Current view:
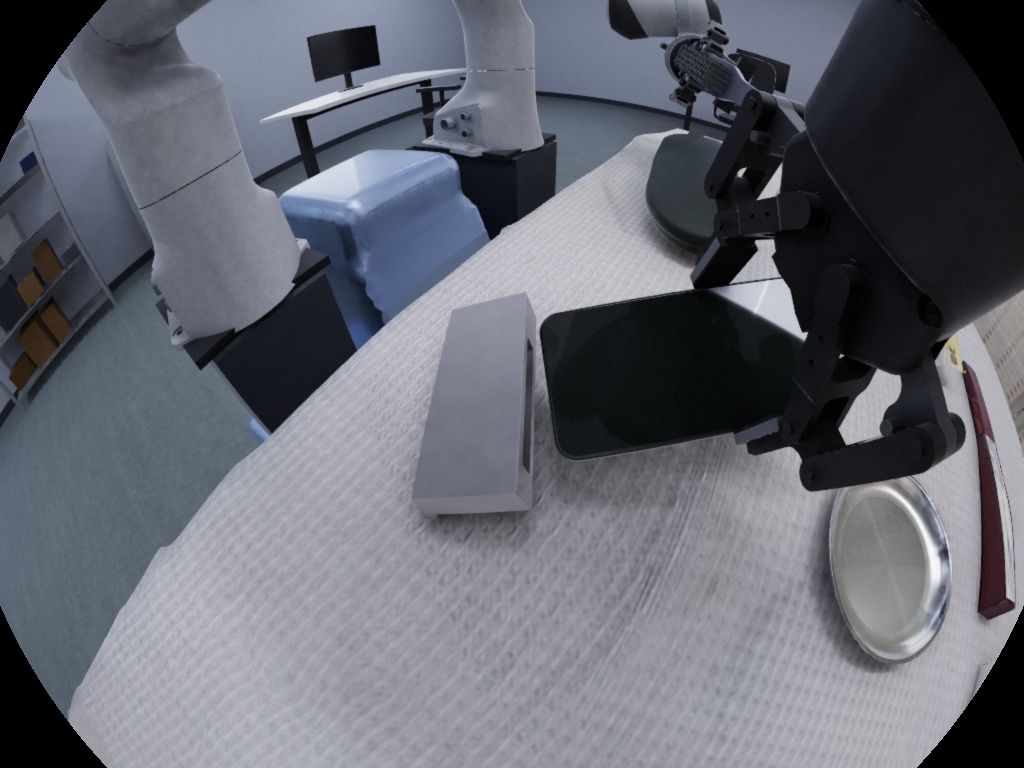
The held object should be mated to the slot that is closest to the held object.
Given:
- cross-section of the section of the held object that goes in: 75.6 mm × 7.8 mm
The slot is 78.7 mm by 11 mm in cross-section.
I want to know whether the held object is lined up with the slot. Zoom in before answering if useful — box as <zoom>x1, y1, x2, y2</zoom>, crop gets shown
<zoom>460, 120, 970, 630</zoom>
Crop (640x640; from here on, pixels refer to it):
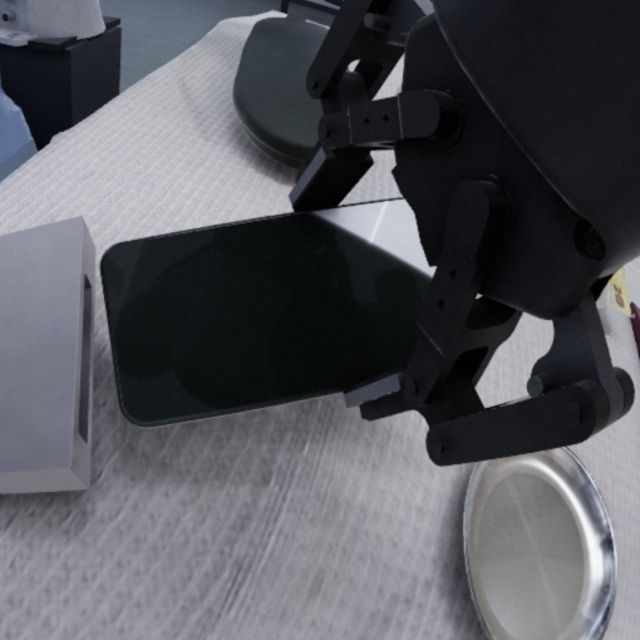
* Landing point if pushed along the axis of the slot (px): (82, 339)
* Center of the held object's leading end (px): (109, 335)
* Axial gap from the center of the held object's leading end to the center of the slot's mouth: 11.1 mm
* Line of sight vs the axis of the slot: 75°
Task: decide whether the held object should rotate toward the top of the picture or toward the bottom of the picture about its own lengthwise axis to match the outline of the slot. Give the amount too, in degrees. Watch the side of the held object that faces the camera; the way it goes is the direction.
Up, 22°
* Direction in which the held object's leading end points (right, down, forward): [-0.97, 0.17, 0.18]
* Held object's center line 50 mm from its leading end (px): (235, 313)
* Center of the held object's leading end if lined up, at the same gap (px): (113, 345)
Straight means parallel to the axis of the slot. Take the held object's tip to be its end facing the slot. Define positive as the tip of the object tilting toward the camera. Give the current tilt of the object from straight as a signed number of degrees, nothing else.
6
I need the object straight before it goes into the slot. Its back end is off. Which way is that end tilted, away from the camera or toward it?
Away from the camera.
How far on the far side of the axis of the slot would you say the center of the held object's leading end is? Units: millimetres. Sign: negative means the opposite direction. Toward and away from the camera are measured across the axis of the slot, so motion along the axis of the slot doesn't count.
-2.9
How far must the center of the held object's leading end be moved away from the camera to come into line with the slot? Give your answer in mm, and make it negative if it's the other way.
+2.9
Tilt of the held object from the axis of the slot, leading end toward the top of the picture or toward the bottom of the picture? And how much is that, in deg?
0°
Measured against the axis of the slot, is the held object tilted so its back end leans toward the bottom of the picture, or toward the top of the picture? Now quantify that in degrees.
0°
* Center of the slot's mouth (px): (86, 349)
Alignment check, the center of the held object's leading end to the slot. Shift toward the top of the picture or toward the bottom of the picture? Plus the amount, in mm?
Down, 4.0 mm
